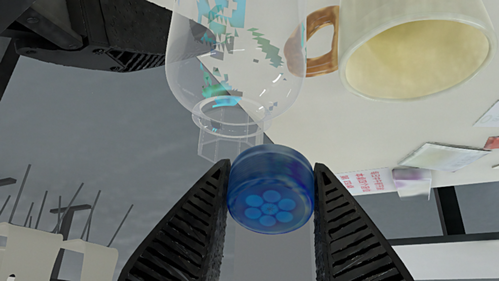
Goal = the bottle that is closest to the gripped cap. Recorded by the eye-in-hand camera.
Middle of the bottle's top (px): (229, 153)
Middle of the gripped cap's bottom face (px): (271, 175)
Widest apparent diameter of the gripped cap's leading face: 83 px
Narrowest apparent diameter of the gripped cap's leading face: 60 px
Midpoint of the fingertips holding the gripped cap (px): (272, 162)
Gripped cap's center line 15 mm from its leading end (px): (269, 205)
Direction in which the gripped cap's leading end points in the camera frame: [0.09, -0.62, 0.78]
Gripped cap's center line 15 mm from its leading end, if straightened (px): (270, 214)
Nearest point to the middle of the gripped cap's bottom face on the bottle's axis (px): (227, 171)
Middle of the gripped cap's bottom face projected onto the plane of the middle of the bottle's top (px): (272, 156)
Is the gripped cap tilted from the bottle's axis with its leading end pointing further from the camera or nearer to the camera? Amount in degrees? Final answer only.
Further, 25.0°
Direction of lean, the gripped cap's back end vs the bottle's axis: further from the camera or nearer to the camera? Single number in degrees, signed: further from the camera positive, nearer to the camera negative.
-25.0
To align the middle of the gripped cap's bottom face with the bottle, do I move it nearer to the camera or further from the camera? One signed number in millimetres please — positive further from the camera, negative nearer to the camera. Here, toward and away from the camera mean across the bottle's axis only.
-1.3
